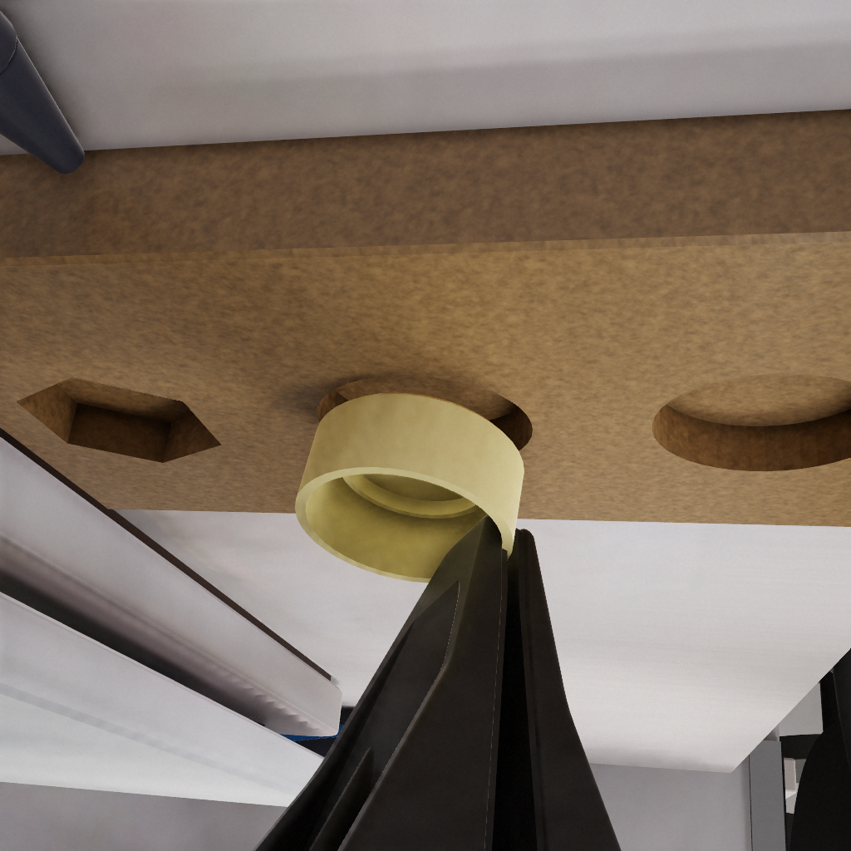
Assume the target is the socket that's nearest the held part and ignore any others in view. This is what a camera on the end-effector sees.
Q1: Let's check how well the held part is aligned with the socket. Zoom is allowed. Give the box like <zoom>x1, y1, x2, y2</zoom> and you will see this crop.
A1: <zoom>240, 240, 610, 610</zoom>
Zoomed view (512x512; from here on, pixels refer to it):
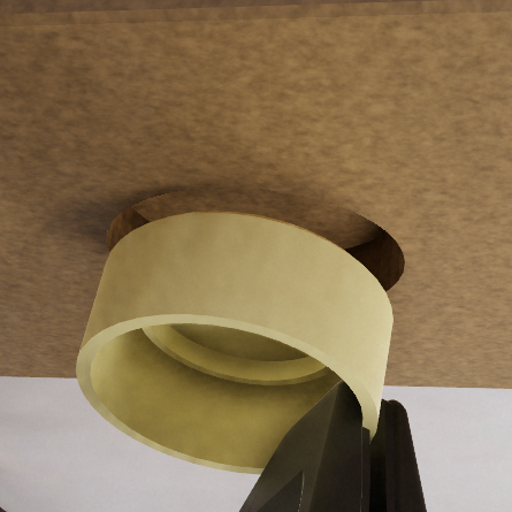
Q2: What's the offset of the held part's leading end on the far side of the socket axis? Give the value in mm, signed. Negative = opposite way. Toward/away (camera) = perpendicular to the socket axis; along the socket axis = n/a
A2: -3
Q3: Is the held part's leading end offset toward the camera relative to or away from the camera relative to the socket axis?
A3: toward
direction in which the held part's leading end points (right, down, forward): [0.18, -0.80, 0.57]
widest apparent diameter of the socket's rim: 298 px
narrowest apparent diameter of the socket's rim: 123 px
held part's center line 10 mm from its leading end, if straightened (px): (239, 384)
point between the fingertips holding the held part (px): (345, 421)
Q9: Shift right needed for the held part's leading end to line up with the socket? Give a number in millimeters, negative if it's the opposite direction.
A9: 0
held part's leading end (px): (248, 295)
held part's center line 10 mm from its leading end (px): (231, 375)
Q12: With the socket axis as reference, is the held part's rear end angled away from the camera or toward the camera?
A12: toward
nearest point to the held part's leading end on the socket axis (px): (249, 308)
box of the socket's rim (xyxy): [107, 187, 404, 313]
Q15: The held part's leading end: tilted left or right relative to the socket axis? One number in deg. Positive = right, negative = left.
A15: 6
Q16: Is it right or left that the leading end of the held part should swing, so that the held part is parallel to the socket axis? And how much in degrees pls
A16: left, 6°
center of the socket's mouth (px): (255, 256)
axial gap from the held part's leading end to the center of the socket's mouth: 6 mm
